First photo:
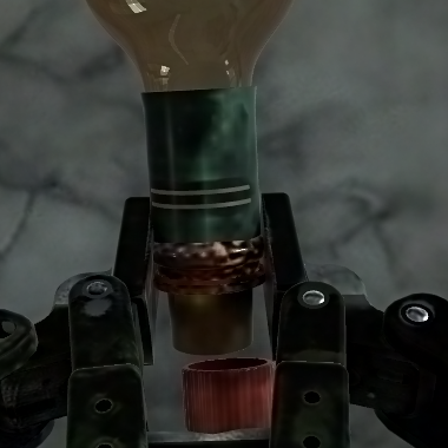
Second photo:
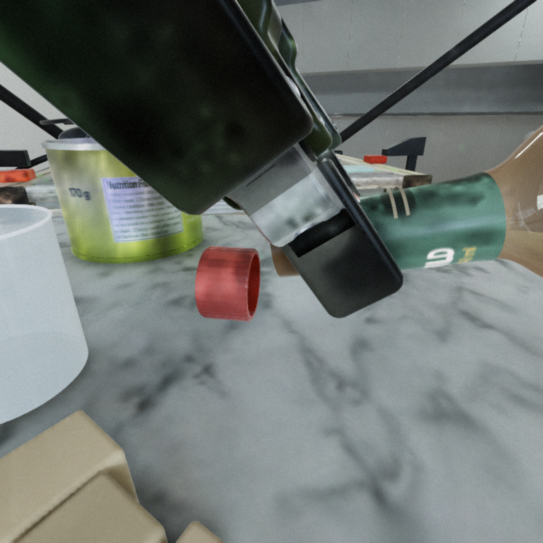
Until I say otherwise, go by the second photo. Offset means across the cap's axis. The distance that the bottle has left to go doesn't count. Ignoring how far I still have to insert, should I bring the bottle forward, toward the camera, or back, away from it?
I should bring it back.

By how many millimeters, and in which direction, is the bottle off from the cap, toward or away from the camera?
1.9 mm toward the camera

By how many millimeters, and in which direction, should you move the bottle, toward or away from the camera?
1.9 mm away from the camera

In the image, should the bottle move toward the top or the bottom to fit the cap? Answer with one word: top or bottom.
bottom

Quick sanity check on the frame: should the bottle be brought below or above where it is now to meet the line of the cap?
Below

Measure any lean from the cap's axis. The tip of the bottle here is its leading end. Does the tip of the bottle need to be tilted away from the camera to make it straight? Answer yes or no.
no

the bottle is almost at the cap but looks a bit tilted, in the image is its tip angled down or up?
its tip is angled down.

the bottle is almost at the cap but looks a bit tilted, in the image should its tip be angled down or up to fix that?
its tip should be angled up.

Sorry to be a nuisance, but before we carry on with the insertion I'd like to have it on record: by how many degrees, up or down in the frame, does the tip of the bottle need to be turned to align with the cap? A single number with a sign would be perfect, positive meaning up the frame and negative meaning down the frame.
+11°
